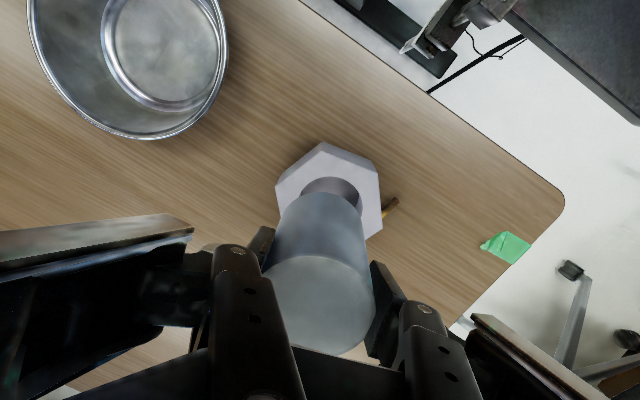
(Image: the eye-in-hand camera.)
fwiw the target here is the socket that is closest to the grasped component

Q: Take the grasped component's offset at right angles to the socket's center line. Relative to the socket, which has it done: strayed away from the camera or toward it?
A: toward
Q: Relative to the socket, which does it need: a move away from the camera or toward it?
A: away
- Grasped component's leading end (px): [320, 231]
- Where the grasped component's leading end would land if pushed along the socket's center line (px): [323, 192]
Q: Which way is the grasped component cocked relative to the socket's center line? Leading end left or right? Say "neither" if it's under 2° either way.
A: neither
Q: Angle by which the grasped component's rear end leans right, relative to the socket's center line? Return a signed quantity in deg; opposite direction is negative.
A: -1
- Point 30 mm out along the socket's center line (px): [329, 225]
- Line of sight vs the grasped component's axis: 26°
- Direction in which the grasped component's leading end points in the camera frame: [0.05, -0.35, 0.93]
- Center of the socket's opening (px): [329, 208]
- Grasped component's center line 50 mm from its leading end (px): [314, 289]
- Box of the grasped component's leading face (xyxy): [279, 191, 362, 267]
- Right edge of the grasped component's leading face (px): [362, 233]
